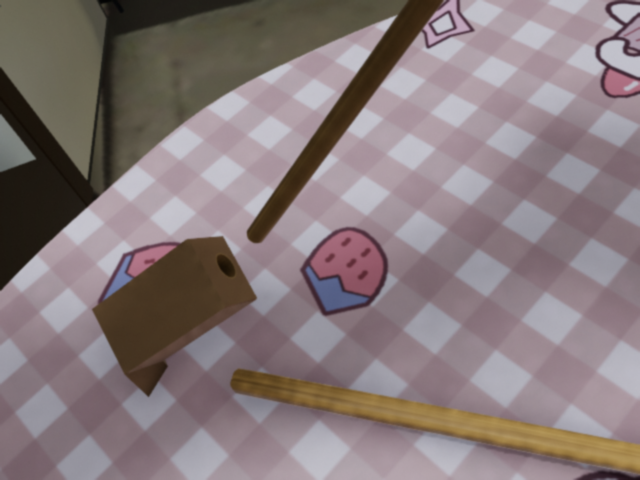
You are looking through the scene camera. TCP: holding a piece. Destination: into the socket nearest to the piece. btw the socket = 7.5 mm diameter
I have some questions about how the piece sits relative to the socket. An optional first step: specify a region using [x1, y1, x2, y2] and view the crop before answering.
[120, 100, 360, 340]
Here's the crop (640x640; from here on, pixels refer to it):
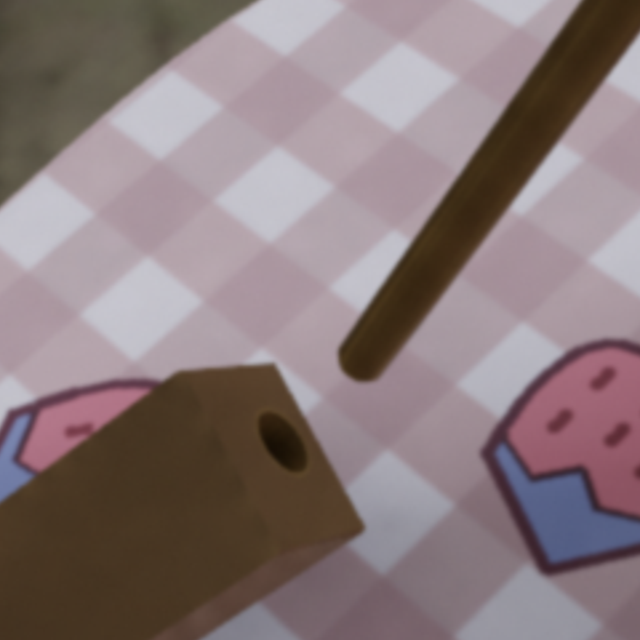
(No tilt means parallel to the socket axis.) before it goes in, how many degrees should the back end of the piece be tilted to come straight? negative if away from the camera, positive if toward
-9°
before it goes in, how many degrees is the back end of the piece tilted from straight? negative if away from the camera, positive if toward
+9°
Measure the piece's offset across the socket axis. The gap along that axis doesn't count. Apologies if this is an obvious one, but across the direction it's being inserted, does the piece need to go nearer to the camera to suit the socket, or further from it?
further
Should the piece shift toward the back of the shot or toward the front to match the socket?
Toward the back
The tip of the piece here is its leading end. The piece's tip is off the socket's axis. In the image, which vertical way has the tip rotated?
Down
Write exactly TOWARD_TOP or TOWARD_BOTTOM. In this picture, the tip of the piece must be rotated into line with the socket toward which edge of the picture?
TOWARD_TOP
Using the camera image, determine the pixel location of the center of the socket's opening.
(283, 441)
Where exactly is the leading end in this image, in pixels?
(354, 369)
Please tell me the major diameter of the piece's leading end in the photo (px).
51
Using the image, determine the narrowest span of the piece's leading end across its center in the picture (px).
28
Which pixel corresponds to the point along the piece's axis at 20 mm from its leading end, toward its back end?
(460, 224)
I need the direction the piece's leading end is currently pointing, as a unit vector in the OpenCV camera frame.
[-0.54, 0.68, 0.50]
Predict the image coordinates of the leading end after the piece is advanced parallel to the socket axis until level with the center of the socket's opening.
(245, 446)
